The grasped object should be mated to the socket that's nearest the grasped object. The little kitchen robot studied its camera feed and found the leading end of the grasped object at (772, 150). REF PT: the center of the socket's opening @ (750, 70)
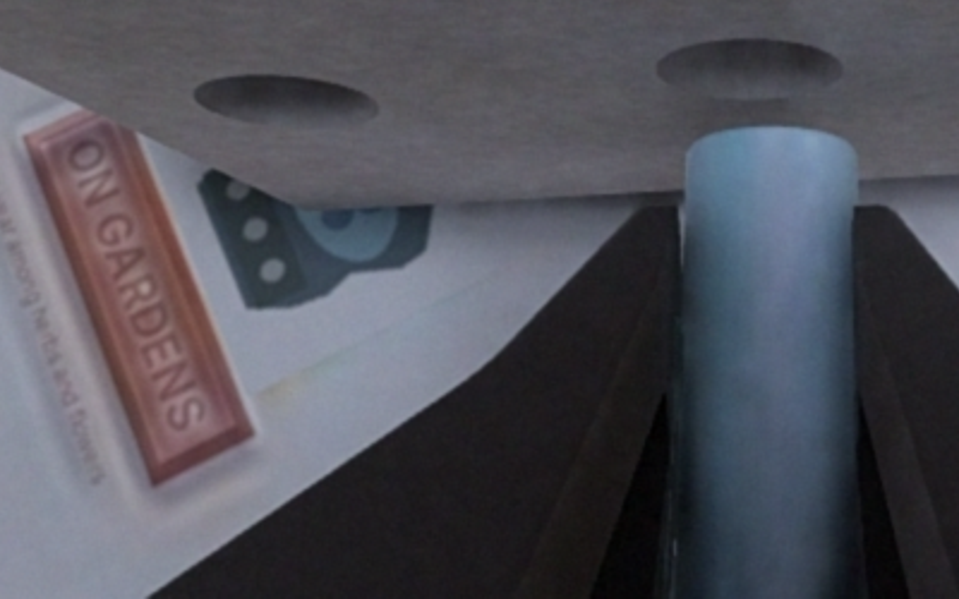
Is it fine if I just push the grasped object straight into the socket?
Not yet. Move the grasped object 1.8 mm left and 4.2 mm toward the camera. Then guide it straight in.
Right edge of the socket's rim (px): (843, 70)
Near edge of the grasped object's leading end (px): (772, 124)
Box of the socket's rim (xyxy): [656, 38, 843, 99]
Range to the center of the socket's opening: 11.9 cm
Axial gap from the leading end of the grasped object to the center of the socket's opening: 5.3 mm
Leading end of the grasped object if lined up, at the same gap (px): (749, 135)
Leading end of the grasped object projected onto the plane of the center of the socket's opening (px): (771, 87)
